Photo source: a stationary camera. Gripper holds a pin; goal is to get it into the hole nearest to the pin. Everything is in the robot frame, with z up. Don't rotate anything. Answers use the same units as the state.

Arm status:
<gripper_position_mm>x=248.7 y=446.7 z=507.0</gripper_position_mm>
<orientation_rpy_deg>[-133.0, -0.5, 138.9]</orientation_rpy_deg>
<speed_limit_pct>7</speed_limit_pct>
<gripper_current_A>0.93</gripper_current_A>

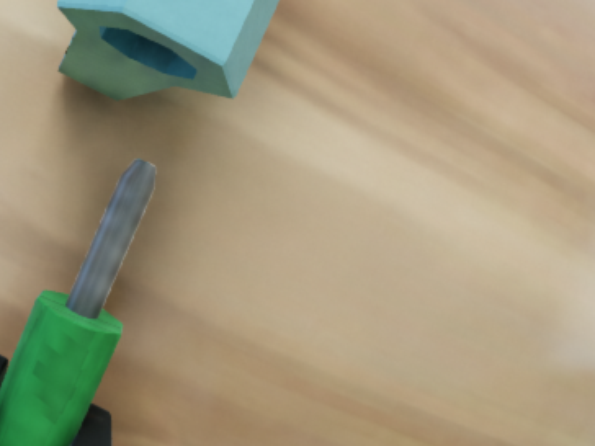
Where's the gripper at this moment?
x=248.7 y=446.7 z=507.0
